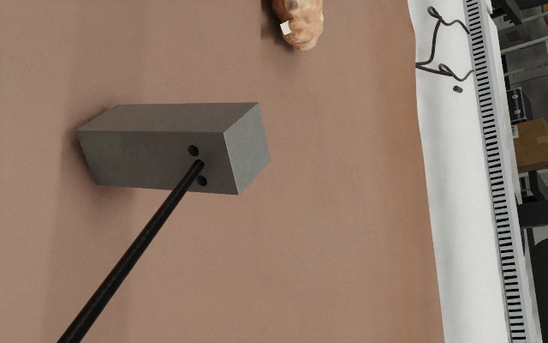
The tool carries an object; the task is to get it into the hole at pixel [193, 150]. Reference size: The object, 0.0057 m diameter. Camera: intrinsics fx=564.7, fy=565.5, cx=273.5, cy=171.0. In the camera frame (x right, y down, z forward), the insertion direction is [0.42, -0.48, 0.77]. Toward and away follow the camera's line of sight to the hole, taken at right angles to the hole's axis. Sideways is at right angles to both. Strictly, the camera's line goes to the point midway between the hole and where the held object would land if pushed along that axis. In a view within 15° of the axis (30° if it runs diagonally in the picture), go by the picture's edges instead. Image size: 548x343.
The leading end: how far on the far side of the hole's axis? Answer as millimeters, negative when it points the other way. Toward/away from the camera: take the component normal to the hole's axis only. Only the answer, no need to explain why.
-1
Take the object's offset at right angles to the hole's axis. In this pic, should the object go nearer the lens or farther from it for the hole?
Farther
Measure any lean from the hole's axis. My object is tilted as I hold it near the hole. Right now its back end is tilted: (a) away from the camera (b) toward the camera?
b
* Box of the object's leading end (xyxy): [194, 159, 204, 169]
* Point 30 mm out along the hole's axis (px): [161, 177]
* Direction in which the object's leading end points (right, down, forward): [0.16, -0.40, 0.90]
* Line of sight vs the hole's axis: 44°
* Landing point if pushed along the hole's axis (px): [204, 160]
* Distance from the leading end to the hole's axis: 8 mm
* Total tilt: 17°
